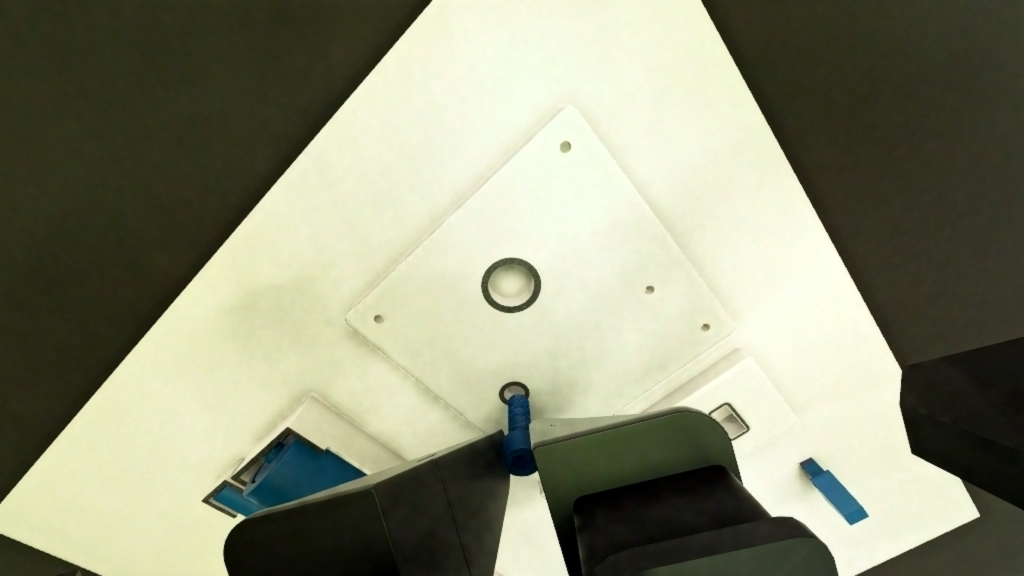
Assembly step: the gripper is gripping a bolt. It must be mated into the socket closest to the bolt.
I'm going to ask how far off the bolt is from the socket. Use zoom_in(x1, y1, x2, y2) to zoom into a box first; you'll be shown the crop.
zoom_in(450, 340, 600, 490)
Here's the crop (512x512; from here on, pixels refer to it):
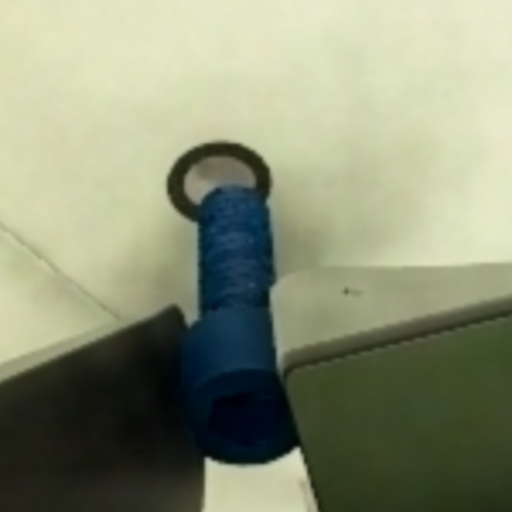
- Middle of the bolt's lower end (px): (233, 212)
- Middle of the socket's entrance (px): (219, 184)
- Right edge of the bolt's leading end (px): (269, 209)
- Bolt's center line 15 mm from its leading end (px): (241, 309)
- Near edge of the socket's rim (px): (216, 155)
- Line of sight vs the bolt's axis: 40 deg
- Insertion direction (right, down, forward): [-0.05, -0.38, 0.92]
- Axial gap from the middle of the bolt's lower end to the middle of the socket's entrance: 0.0097 m
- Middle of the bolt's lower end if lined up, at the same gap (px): (223, 239)
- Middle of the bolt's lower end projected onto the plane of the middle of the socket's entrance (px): (228, 159)

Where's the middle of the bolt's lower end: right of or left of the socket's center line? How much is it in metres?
0.0014 m right

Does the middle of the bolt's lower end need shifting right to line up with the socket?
No

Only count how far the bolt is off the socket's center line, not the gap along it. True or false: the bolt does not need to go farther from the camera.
False

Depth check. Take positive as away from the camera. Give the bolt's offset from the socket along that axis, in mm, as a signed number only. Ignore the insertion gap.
-3.8
